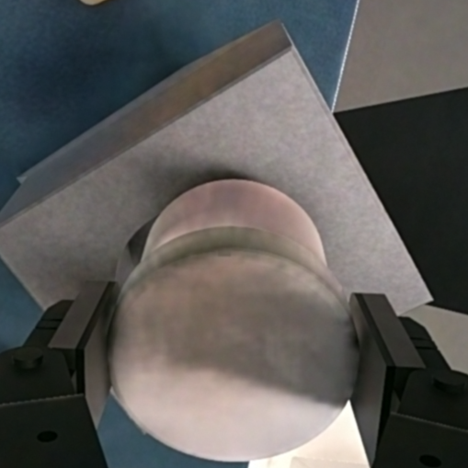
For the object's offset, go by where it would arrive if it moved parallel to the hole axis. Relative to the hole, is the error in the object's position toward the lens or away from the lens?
Toward the lens
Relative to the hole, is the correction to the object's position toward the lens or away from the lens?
Away from the lens
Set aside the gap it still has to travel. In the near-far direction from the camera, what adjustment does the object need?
Move it farther from the camera.
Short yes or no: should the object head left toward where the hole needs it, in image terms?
Yes
